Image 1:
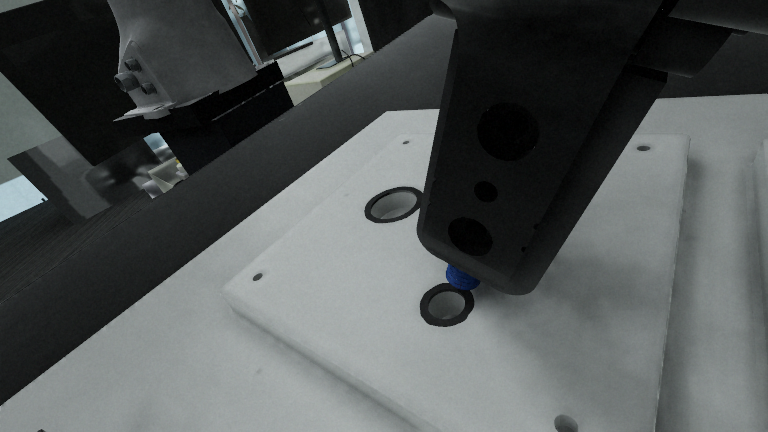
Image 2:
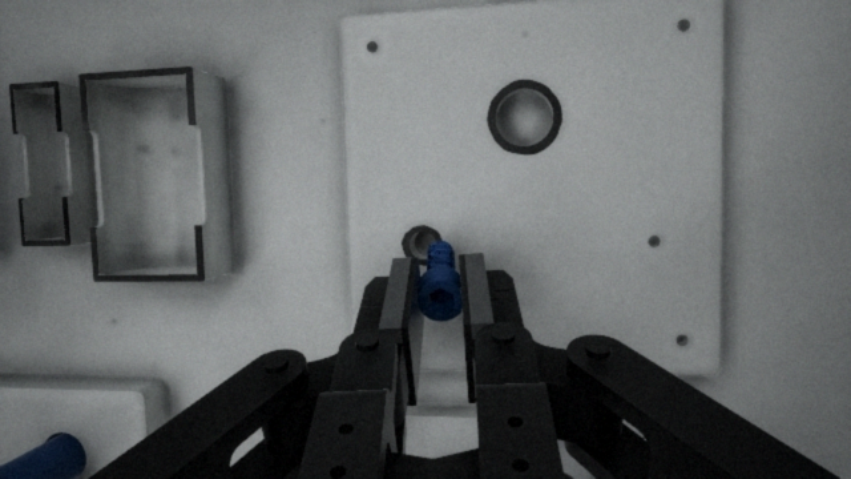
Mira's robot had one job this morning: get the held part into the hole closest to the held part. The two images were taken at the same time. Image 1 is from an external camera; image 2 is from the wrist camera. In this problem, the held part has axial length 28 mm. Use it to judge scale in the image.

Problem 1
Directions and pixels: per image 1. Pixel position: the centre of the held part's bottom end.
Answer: (462, 277)

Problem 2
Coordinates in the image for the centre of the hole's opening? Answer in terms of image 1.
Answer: (446, 303)

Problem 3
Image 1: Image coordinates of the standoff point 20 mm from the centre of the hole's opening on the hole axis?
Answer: (427, 240)

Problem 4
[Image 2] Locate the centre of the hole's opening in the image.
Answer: (422, 245)

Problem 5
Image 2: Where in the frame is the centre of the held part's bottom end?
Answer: (440, 252)

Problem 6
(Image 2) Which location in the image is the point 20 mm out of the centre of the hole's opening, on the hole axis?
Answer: (410, 252)

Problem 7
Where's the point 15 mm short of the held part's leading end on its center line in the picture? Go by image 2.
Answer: (440, 276)

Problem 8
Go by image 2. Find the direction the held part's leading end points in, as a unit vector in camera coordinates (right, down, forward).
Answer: [0.03, -0.43, 0.90]

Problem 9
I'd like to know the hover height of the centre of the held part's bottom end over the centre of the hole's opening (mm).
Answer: 3.5 mm

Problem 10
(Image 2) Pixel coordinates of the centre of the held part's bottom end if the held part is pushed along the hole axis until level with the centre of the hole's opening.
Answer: (442, 251)

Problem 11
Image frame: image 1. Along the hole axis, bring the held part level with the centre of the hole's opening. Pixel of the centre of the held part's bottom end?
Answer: (464, 287)

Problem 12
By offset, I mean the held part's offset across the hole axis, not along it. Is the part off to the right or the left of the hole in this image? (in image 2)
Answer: The right

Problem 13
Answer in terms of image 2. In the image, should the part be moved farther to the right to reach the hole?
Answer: No

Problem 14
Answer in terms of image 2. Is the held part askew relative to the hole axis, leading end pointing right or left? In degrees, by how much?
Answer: Left, 7°

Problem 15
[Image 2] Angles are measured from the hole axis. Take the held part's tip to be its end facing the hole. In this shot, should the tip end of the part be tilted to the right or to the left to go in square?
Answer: It should be tilted to the right.

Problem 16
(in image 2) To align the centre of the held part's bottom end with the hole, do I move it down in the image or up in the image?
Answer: Up

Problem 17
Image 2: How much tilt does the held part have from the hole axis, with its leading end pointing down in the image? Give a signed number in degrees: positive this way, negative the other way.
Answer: -20

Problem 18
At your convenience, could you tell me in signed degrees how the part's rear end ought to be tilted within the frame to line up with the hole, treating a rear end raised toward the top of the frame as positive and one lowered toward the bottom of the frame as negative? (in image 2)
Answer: +20°

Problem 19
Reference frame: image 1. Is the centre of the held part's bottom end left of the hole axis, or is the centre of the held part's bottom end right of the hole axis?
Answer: Right

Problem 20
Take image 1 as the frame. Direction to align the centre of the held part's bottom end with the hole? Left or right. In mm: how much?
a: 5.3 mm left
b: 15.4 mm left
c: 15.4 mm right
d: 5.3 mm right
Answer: a
